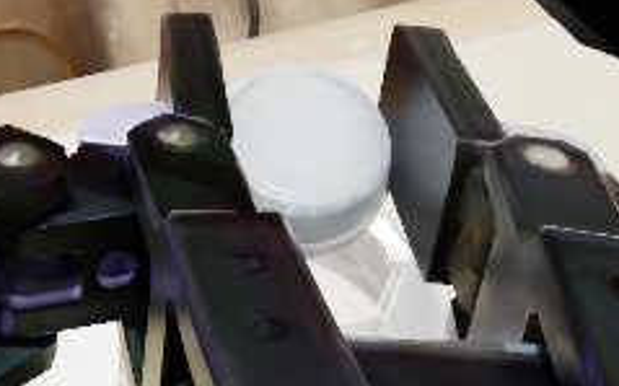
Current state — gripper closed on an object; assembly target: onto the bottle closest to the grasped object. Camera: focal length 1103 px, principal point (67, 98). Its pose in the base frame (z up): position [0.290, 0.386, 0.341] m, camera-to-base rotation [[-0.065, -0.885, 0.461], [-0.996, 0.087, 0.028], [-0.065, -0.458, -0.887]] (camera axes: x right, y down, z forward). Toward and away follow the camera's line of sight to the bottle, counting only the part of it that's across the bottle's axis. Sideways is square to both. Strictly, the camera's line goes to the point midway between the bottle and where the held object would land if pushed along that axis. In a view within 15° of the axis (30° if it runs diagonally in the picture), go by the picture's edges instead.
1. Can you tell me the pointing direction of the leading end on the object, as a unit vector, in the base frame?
[-0.11, 0.08, -0.99]

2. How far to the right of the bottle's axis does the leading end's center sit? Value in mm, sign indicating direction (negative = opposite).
-9.1

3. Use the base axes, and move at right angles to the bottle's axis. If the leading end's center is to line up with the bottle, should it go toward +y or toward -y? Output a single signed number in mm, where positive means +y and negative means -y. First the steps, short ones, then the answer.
Move to the right ≈ 9.1 mm, along [-0.45, -0.89, 0.00]
Move away from the viewer ≈ -9.9 mm, along [0.89, -0.45, 0.00]
y: 9.1 × -0.89 + -9.9 × -0.45 = -3.6 mm
Answer: -3.6

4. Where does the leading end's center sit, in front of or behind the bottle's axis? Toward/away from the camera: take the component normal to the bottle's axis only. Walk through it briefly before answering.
Leading end at (287, 172), bottle at (322, 259)
Gap along the axis ≈ 4.2 mm
Pushed straight on, it lands at (284, 183)
Its miss has a component of 59.4 px away from the viewer
Scale that way ≈ 6.02 px/mm
Offset = 59.4 / 6.02 = 9.9 mm
Answer: behind

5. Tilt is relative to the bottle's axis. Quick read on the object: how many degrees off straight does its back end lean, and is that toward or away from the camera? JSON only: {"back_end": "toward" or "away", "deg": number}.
{"back_end": "away", "deg": 8}

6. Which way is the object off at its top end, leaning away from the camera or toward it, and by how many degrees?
Away from the camera, 8°

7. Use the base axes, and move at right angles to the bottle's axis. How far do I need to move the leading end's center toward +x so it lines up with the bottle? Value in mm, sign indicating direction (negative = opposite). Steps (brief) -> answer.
Move to the right ≈ 9.1 mm, along [-0.45, -0.89, 0.00]
Move away from the viewer ≈ -9.9 mm, along [0.89, -0.45, 0.00]
x: 9.1 × -0.45 + -9.9 × 0.89 = -12.9 mm
Answer: -12.9

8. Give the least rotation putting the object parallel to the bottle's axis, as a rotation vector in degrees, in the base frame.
[-5, -6, 0]

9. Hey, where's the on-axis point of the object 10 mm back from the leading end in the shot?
(299, 138)

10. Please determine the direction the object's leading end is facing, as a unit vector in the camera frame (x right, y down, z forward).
[-0.01, 0.56, 0.83]

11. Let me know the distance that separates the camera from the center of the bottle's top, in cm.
17.3 cm

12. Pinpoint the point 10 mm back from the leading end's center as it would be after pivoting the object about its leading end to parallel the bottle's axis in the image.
(295, 145)
